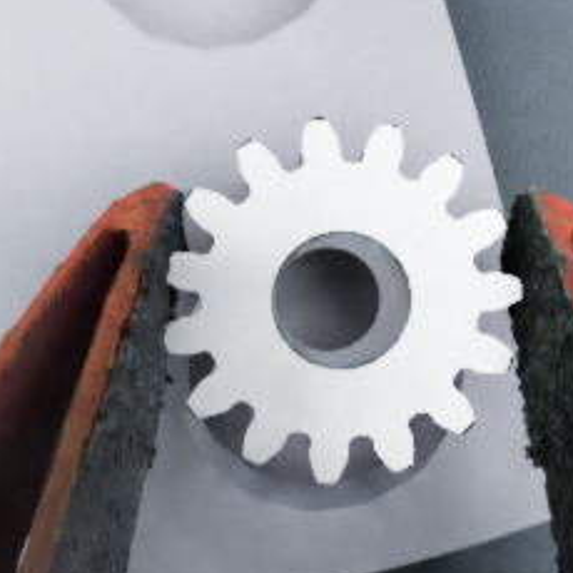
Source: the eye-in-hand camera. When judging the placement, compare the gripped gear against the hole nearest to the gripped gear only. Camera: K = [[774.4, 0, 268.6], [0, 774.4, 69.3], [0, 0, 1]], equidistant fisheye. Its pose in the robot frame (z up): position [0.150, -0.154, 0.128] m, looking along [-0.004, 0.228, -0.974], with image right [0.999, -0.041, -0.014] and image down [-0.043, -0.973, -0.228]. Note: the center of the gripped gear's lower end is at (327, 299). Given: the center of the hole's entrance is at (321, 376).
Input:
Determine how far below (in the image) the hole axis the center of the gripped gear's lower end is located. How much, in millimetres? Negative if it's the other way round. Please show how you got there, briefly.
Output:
Leading end at (327, 299), hole at (321, 376)
Gap along the axis ≈ 11.7 mm
Pushed straight in, it lands at (323, 294)
Its miss has a component of 82.2 px toward the top of the picture
Scale that way ≈ 6.17 px/mm
Offset = 82.2 / 6.17 = 13.3 mm
Final answer: -13.3

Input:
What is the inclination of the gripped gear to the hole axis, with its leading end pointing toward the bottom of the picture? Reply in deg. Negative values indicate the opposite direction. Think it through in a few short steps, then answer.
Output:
Leading end at (327, 299)
20 mm back along its center line: (338, 300)
If it were straight, that would be at (337, 310)
The difference has a component of 10.3 px toward the top of the picture
At about 8.35 px/mm, that's 10.3 / 8.35 = 1.2 mm
Its rear end leans asin(1.2 / 20) = 3° that way, so its leading end points toward the bottom of the picture
Final answer: 3

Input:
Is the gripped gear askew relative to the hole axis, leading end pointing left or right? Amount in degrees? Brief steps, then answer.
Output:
Leading end at (327, 299)
20 mm back along its center line: (338, 300)
If it were straight, that would be at (337, 310)
The difference has a component of 0.5 px right
At about 8.48 px/mm, that's 0.5 / 8.48 = 0.1 mm
Its rear end leans asin(0.1 / 20) = 0° that way
Final answer: 0°

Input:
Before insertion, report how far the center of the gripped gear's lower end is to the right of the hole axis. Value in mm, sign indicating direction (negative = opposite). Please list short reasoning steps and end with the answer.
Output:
Leading end at (327, 299), hole at (321, 376)
Gap along the axis ≈ 11.7 mm
Pushed straight in, it lands at (323, 294)
Its miss has a component of 2.0 px right
Scale that way ≈ 6.33 px/mm
Offset = 2.0 / 6.33 = 0.3 mm
Final answer: 0.3

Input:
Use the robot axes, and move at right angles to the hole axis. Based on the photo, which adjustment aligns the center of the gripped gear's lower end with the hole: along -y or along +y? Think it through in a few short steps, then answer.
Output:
Move right ≈ -0.3 mm, along [1.00, -0.04, 0.00]
Move toward the bottom of the picture ≈ 13.3 mm, along [-0.04, -1.00, 0.00]
y: -0.3 × -0.04 + 13.3 × -1.0 = -13.3 mm
Final answer: -y

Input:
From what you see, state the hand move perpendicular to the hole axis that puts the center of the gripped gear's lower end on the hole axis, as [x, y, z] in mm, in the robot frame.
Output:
[-0.9, -13.3, 0.0]

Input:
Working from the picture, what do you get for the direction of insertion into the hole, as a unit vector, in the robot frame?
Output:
[0.00, 0.00, -1.00]

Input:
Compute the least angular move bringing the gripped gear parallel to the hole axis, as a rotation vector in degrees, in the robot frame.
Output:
[4, 0, 0]
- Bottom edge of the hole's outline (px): (320, 511)
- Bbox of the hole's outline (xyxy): [177, 234, 464, 510]
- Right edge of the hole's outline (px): (464, 371)
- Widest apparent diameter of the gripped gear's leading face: 291 px
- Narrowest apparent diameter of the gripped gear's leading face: 285 px
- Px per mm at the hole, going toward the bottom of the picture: 6.1
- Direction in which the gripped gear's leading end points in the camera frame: [0.01, 0.29, 0.96]
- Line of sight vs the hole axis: 10°
